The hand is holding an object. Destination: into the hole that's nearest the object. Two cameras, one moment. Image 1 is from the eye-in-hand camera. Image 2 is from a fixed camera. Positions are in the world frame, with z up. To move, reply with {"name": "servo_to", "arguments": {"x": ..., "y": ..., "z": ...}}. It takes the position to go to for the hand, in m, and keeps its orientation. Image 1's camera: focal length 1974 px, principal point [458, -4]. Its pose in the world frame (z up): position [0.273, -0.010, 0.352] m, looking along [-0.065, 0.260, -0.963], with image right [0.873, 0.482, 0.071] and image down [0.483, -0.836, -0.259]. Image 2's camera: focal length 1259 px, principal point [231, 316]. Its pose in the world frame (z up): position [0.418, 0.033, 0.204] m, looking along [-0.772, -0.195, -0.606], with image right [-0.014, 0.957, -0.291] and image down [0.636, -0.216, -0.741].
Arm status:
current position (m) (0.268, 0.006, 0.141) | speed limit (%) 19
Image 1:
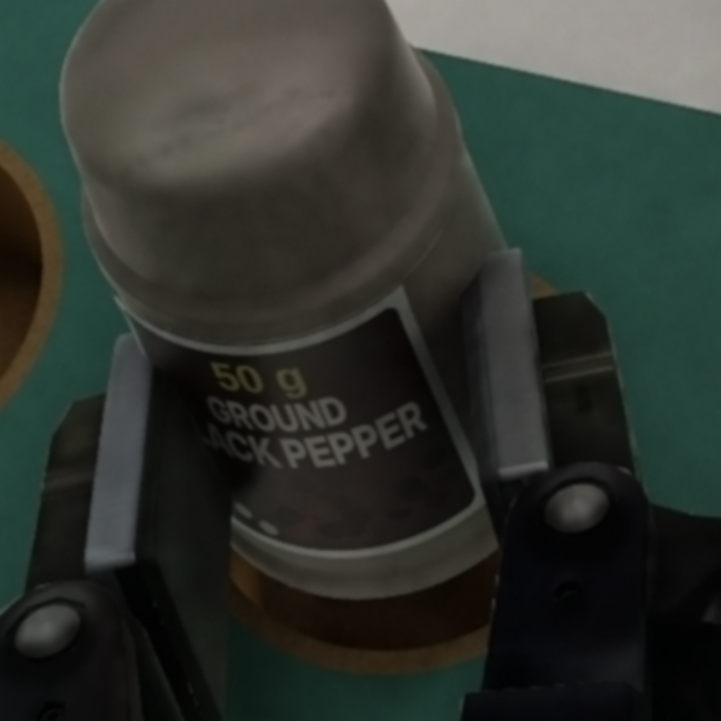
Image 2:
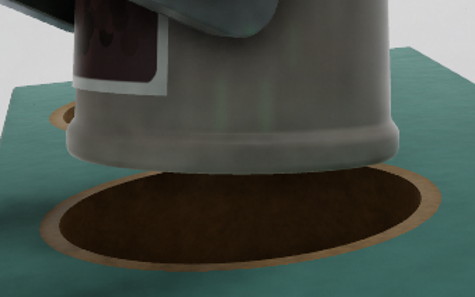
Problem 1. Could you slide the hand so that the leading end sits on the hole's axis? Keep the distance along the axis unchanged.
{"name": "servo_to", "arguments": {"x": 0.268, "y": 0.006, "z": 0.141}}
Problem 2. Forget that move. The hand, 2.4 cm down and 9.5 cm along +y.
{"name": "servo_to", "arguments": {"x": 0.268, "y": 0.101, "z": 0.117}}
